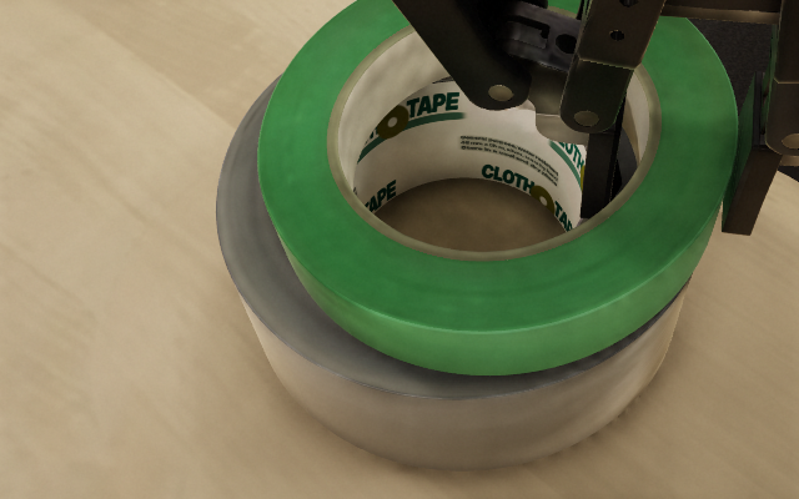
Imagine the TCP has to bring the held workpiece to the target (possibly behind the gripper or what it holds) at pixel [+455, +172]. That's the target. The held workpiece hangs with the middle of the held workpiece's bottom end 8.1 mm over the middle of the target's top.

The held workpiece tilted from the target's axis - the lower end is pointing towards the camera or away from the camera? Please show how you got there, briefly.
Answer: Lower end at [491, 175]
20 mm back along its center line: [488, 131]
If it were straight, that would be at [491, 126]
The difference has a component of 4.6 px towards the camera
At about 2.99 px/mm, that's 4.6 / 2.99 = 1.5 mm
Its rear end leans asin(1.5 / 20) = 4° that way, so its lower end points away from the camera
Final answer: away

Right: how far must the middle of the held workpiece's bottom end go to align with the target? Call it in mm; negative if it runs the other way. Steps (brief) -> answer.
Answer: Lower end at [491, 175], target at [455, 172]
Gap along the axis ≈ 8.1 mm
Pushed straight on, it lands at [491, 193]
Its miss has a component of 35.0 px right
Scale that way ≈ 3.56 px/mm
Offset = 35.0 / 3.56 = 9.8 mm
Final answer: -9.8

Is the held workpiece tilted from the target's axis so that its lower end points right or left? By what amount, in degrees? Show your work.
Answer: Lower end at [491, 175]
20 mm back along its center line: [488, 131]
If it were straight, that would be at [491, 126]
The difference has a component of 3.5 px left
At about 3.98 px/mm, that's 3.5 / 3.98 = 0.9 mm
Its rear end leans asin(0.9 / 20) = 3° that way, so its lower end points right
Final answer: right, 3°

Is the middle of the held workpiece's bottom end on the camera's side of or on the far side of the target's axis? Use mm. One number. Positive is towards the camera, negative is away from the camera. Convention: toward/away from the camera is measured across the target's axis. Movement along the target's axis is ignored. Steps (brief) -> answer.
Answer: Lower end at [491, 175], target at [455, 172]
Gap along the axis ≈ 8.1 mm
Pushed straight on, it lands at [491, 193]
Its miss has a component of 22.4 px towards the camera
Scale that way ≈ 2.79 px/mm
Offset = 22.4 / 2.79 = 8.0 mm
Final answer: 8.0

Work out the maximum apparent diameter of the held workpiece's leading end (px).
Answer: 441 px

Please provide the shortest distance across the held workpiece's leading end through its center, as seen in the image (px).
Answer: 357 px

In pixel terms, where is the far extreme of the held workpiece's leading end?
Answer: [484, 14]

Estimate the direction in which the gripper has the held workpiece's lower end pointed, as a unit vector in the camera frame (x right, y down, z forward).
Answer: [0.13, 0.49, 0.86]

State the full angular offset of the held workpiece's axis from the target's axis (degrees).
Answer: 5°
